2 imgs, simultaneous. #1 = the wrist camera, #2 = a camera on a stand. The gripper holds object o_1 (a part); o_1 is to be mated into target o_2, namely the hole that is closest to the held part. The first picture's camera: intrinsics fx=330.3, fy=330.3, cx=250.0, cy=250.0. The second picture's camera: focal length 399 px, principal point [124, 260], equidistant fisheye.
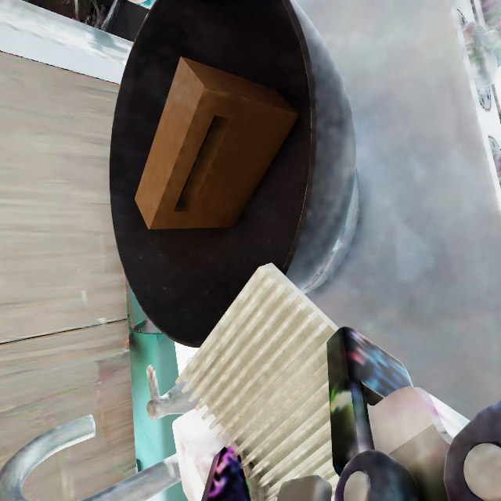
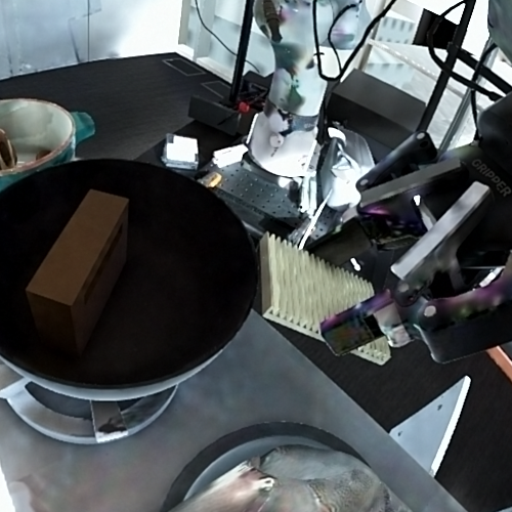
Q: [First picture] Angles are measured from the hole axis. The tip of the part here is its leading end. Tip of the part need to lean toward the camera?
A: No

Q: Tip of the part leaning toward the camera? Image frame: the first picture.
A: Yes

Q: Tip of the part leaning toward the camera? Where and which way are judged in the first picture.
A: Yes

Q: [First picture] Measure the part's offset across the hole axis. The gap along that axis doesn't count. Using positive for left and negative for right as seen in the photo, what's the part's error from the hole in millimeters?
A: +25 mm

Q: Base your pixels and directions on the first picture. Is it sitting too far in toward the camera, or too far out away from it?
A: Too far in toward the camera

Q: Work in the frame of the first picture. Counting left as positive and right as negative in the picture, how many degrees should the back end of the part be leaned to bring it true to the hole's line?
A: 13°
